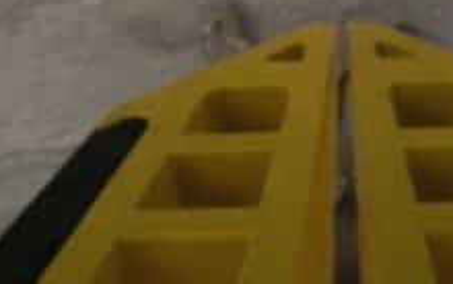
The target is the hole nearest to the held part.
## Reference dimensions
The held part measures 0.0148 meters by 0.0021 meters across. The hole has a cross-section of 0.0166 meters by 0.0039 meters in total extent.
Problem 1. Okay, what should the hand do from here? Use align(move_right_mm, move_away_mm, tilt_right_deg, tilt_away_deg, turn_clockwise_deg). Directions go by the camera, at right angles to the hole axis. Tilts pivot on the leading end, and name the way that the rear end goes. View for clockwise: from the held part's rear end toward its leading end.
align(-0.7, 0.5, 1, -1, -12)
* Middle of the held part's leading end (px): [336, 195]
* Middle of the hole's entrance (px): [332, 202]
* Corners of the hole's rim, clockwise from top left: [340, 159], [357, 168], [322, 253], [302, 241]
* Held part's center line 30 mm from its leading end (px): [348, 77]
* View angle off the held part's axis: 33°

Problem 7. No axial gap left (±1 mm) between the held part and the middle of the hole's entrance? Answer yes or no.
No
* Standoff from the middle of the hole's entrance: 2.9 mm
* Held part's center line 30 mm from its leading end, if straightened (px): [350, 80]
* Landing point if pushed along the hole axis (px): [335, 205]
